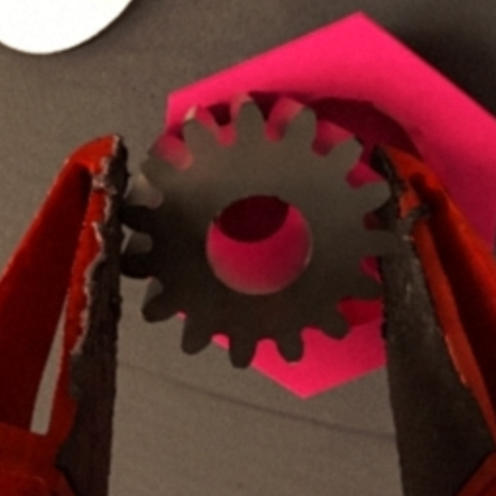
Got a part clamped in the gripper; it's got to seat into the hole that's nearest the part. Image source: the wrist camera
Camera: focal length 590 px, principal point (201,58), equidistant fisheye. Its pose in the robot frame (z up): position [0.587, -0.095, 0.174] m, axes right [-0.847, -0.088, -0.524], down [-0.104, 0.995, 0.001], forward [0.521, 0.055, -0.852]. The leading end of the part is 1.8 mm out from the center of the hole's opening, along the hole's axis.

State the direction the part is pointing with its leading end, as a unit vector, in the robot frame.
[0.50, 0.06, -0.86]
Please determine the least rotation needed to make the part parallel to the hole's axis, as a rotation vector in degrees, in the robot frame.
[2, 4, 1]
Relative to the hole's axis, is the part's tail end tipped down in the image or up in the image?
down
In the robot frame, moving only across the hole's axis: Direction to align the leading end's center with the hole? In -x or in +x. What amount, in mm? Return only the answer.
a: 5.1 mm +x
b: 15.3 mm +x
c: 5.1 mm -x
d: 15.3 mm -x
d
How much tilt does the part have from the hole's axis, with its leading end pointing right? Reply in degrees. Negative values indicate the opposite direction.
-3
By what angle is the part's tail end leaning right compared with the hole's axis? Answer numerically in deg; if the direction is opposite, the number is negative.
3
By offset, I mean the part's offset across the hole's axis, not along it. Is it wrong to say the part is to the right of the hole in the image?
Yes
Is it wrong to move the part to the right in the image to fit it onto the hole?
No
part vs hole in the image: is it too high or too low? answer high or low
high
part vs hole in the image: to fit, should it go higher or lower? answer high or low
low
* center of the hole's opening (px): (336,218)
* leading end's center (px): (249,204)
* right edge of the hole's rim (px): (451,213)
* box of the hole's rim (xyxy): [215, 98, 451, 329]
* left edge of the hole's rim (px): (214,219)
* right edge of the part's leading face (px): (359,201)
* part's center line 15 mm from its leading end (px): (254,226)
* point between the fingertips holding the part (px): (254,174)
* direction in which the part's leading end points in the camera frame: [0.02, 0.01, 1.00]
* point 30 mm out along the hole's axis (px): (365,264)
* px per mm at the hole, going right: 5.1
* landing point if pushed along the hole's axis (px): (249,202)
